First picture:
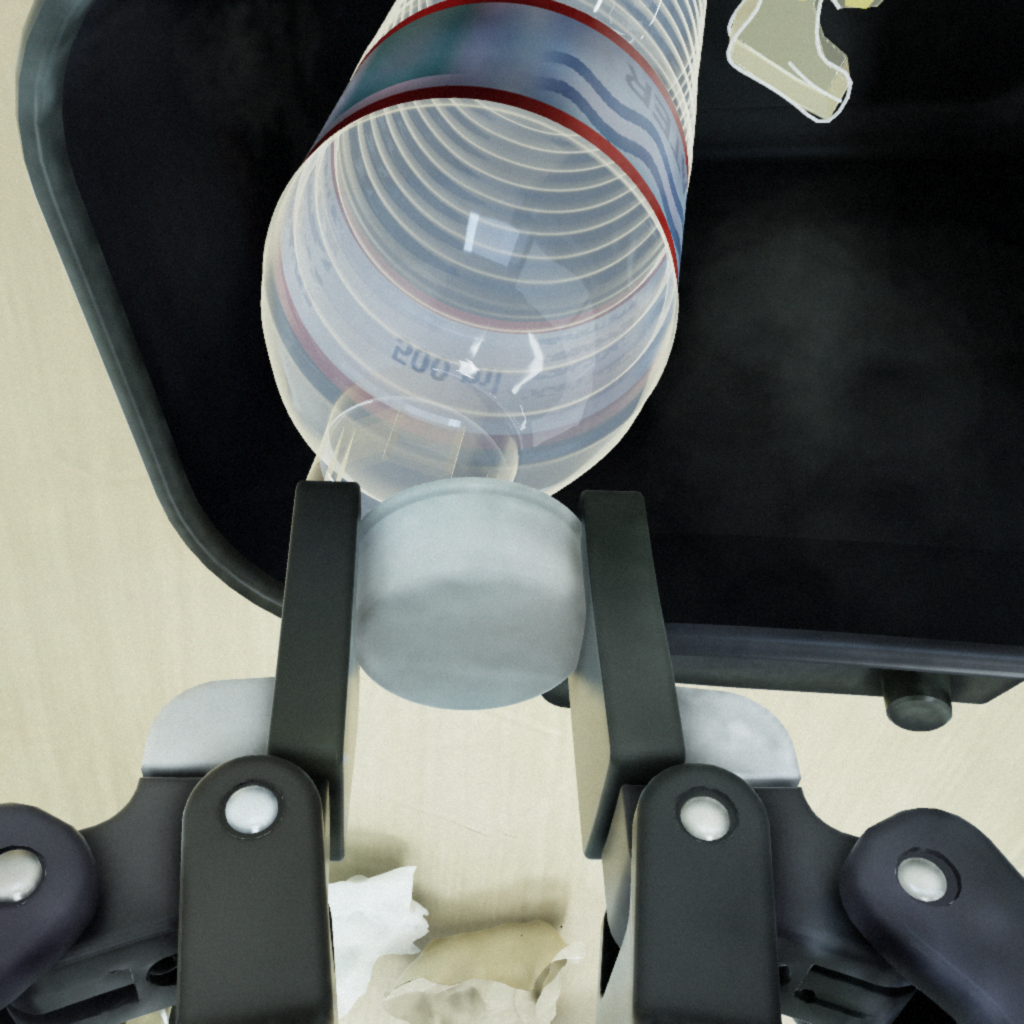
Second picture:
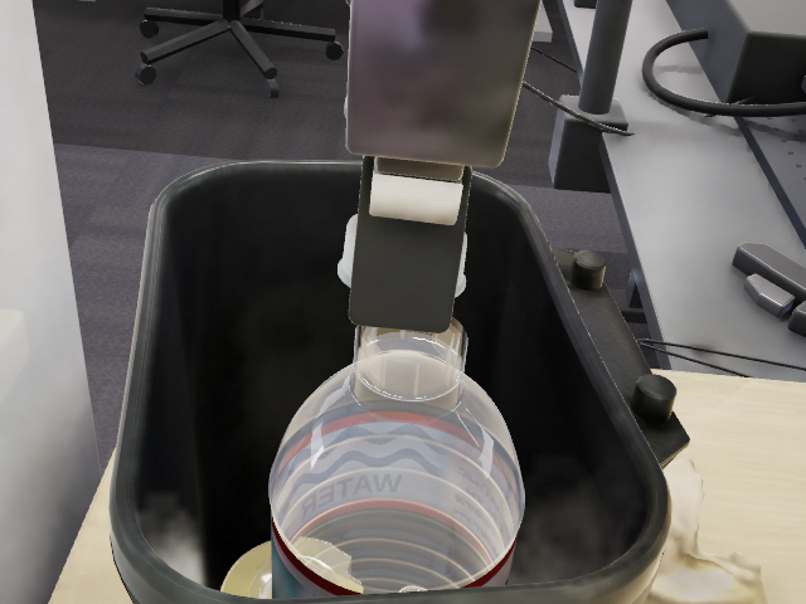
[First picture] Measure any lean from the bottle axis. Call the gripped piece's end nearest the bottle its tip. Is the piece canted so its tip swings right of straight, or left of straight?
Left
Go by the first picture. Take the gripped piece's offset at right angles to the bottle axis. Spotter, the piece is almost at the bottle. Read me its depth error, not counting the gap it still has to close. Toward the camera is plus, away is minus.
+5 mm
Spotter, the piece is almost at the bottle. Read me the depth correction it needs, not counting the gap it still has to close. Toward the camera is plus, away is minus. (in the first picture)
-5 mm
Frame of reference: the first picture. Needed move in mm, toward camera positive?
-5 mm
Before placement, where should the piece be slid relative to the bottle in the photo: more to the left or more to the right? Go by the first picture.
It should be slid more to the left.
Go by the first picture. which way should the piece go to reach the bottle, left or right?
left
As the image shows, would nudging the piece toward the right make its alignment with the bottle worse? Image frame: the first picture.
Yes
